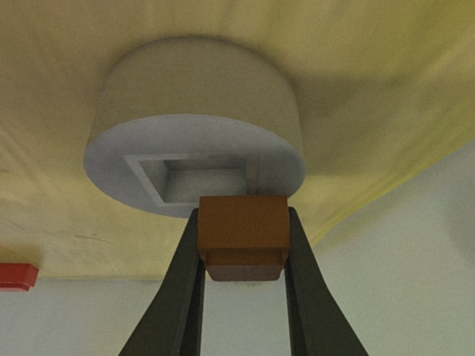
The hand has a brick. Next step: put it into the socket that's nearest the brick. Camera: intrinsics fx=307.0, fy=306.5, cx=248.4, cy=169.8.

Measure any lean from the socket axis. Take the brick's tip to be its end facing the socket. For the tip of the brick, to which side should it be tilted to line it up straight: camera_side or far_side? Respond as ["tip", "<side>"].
["tip", "camera_side"]

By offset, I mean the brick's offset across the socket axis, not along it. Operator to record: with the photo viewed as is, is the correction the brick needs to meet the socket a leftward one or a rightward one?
Leftward

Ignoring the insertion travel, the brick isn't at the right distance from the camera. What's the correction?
Bring it closer to the camera.

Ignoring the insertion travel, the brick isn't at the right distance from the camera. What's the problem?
It's too far from the camera.
